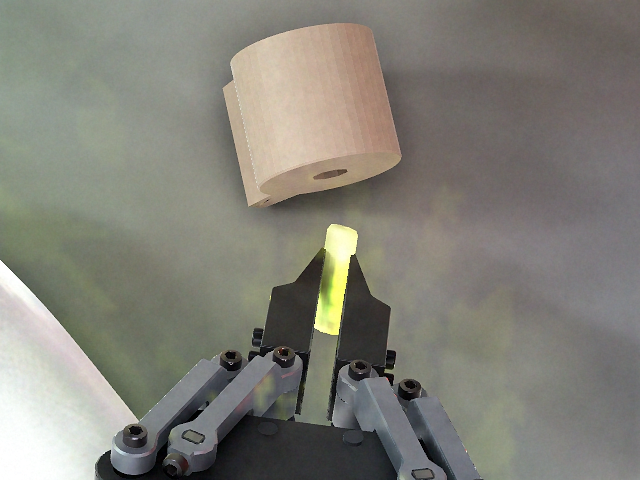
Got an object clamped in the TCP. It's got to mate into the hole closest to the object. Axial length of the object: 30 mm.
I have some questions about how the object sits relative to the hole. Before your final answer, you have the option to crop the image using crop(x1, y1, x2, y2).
crop(240, 100, 500, 360)
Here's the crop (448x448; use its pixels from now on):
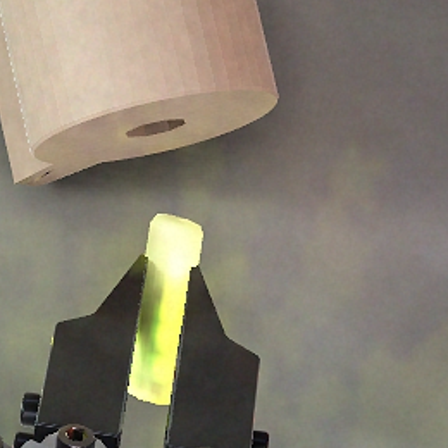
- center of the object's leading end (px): (176, 216)
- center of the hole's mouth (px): (155, 128)
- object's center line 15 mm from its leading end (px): (162, 308)
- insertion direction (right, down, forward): [-0.22, -0.96, 0.17]
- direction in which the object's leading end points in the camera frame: [0.15, -0.99, -0.07]
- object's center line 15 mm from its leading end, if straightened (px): (197, 306)

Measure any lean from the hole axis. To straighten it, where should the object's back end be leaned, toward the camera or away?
It should be leaned toward the camera.

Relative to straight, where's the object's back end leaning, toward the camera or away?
It's leaning away from the camera.

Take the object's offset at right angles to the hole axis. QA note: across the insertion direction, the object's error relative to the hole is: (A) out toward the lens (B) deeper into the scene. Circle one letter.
A

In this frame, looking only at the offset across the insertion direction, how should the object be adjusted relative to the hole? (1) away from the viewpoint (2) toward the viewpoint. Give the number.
1

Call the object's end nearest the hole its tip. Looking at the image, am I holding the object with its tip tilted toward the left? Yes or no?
No

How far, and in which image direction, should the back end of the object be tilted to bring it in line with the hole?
21° to the right
